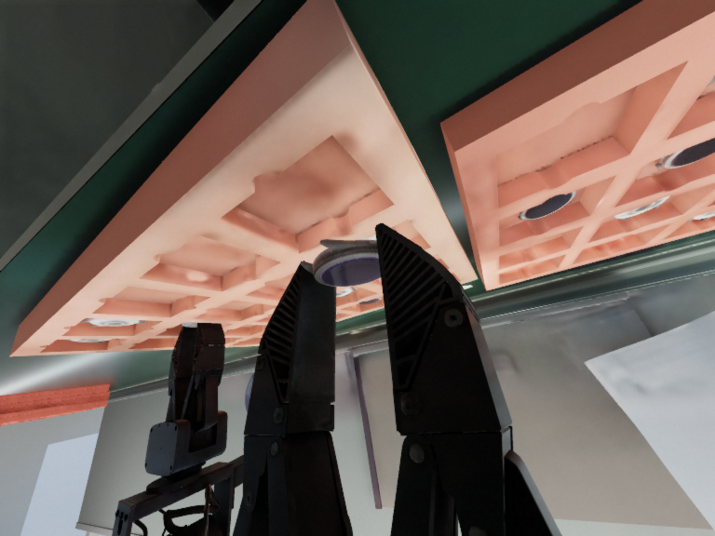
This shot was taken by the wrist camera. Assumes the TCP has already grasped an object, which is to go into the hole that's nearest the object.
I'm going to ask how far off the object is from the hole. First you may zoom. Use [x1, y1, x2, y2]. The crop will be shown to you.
[140, 0, 510, 370]
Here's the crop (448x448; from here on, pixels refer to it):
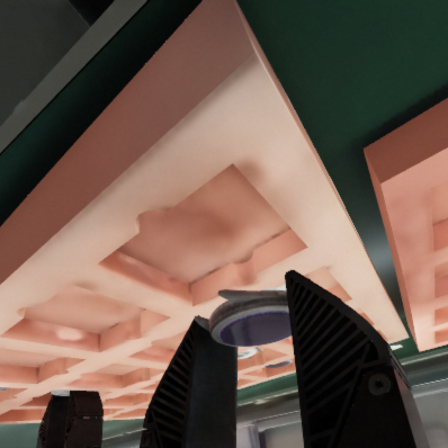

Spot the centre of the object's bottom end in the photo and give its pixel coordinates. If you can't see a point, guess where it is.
[257, 309]

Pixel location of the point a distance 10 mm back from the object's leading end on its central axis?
[261, 331]

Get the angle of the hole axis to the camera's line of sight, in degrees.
52

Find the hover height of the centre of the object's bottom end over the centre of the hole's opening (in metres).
0.0327

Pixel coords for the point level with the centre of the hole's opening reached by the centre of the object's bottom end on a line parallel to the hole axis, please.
[246, 248]

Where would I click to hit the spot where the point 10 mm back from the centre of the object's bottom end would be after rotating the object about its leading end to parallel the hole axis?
[261, 330]

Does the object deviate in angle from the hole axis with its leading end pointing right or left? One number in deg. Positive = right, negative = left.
0

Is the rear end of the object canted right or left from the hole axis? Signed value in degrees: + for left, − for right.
0

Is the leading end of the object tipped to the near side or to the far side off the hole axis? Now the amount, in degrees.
0°

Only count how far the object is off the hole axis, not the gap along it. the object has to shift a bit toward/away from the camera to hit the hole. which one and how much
away, 2.7 mm

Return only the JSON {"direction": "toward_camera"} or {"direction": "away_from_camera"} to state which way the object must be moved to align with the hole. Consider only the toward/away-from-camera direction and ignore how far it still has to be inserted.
{"direction": "away_from_camera"}
